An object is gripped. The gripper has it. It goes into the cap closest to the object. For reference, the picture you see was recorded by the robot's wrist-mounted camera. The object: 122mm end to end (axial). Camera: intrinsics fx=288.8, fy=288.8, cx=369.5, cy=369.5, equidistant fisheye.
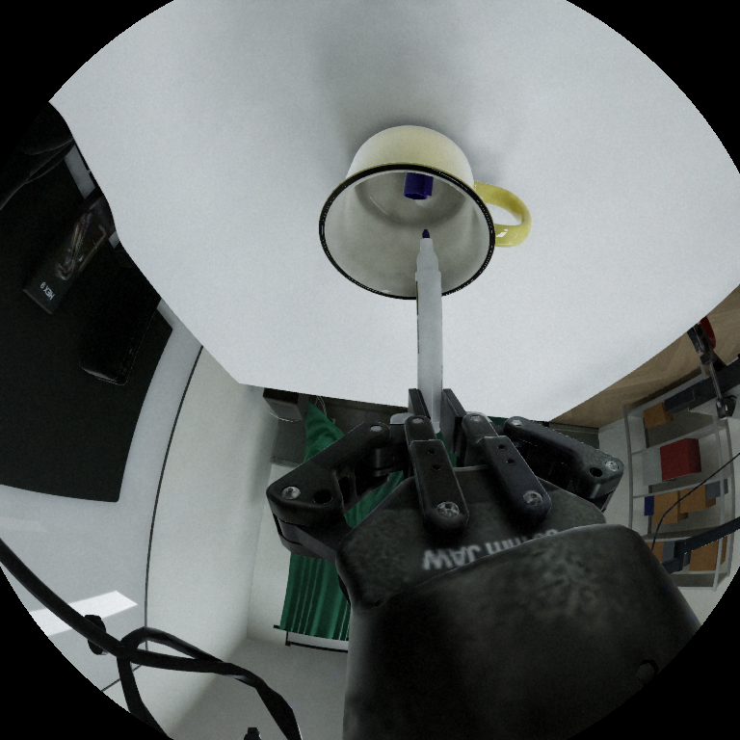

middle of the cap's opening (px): (415, 196)
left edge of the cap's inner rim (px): (404, 195)
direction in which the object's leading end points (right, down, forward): [-0.01, -1.00, -0.06]
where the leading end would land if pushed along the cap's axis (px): (429, 196)
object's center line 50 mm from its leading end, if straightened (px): (413, 308)
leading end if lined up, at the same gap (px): (410, 228)

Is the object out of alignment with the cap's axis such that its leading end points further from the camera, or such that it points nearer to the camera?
further

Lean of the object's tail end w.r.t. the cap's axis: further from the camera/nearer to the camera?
nearer

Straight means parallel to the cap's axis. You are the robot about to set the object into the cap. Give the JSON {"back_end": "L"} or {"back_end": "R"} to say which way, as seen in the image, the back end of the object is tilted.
{"back_end": "R"}

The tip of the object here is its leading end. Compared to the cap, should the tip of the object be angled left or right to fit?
Right.

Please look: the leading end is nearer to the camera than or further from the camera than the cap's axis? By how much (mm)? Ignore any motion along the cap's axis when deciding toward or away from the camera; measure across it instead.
Unclear from this view: somewhere between 14.0 mm nearer and 4.0 mm nearer. I'd look again from closer, or from another side.
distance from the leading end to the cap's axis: 10.5 mm
